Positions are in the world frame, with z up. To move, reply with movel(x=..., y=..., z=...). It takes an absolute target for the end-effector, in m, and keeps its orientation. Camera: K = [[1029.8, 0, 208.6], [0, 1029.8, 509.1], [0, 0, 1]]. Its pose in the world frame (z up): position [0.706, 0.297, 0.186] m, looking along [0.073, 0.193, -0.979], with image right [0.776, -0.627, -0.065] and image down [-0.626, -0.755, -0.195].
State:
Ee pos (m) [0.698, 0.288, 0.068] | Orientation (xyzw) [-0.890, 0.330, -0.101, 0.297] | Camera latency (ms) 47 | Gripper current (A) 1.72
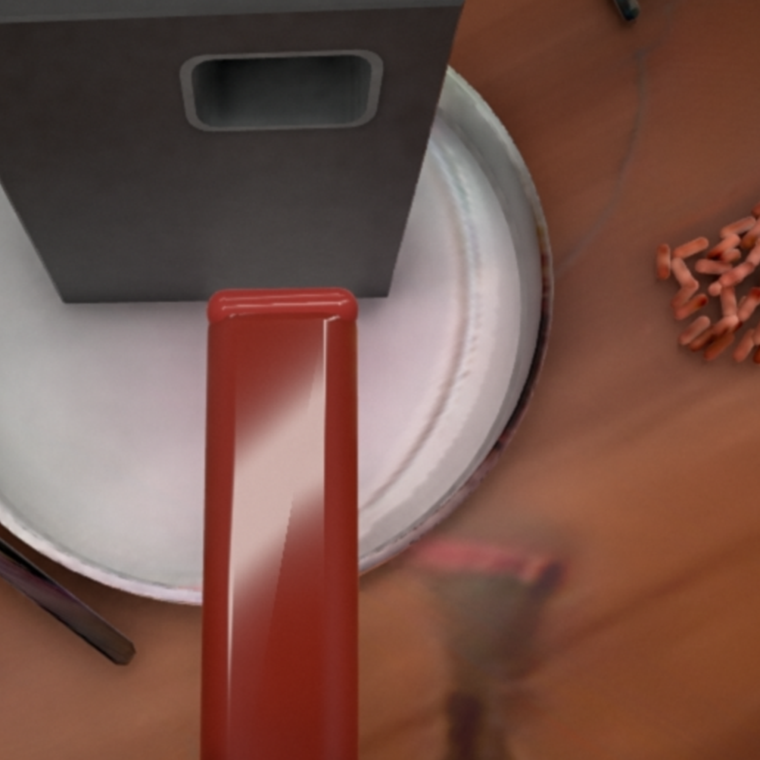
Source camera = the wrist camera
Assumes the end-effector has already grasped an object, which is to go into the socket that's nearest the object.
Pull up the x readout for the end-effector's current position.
0.698 m

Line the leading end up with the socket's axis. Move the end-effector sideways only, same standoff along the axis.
movel(x=0.698, y=0.288, z=0.066)
